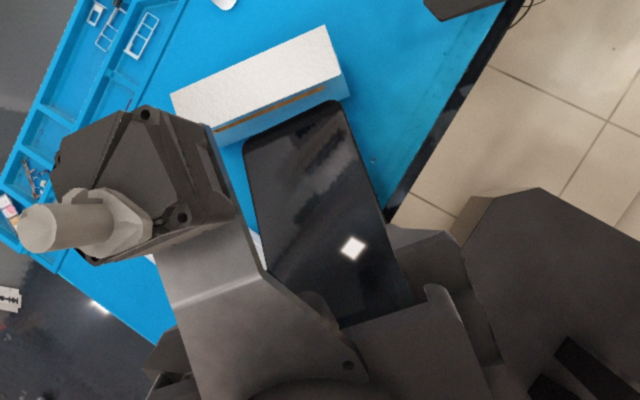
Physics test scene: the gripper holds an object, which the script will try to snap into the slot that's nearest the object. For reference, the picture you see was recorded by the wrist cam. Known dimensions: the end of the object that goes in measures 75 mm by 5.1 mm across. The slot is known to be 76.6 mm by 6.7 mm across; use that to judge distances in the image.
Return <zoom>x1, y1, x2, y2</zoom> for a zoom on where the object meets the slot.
<zoom>20, 10, 410, 400</zoom>
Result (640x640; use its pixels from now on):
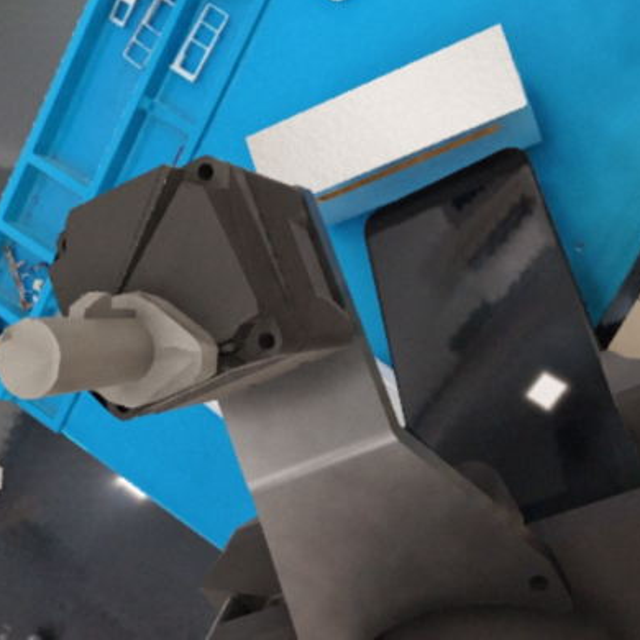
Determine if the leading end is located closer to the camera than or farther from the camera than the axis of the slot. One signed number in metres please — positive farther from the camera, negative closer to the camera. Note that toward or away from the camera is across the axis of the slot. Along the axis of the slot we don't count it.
0.007
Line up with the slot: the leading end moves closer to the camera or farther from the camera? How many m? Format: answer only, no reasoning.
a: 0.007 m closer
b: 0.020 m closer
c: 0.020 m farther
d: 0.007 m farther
a
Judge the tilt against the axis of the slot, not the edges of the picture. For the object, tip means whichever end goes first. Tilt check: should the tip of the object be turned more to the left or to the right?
left
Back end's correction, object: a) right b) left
a
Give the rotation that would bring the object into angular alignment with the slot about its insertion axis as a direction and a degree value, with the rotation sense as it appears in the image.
clockwise 2 deg
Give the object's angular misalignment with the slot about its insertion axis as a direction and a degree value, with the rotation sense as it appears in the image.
anticlockwise 2 deg
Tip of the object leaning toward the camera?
No
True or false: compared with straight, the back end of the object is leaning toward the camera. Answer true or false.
true
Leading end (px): (441, 181)
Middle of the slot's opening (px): (403, 166)
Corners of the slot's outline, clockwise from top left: (317, 198), (490, 126), (493, 131), (325, 200)
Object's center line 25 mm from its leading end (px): (455, 231)
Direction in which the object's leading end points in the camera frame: [-0.26, -0.88, 0.39]
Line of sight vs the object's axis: 53 degrees
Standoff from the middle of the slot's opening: 0.009 m
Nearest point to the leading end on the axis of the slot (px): (409, 186)
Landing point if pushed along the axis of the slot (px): (434, 161)
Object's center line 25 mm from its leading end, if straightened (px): (460, 238)
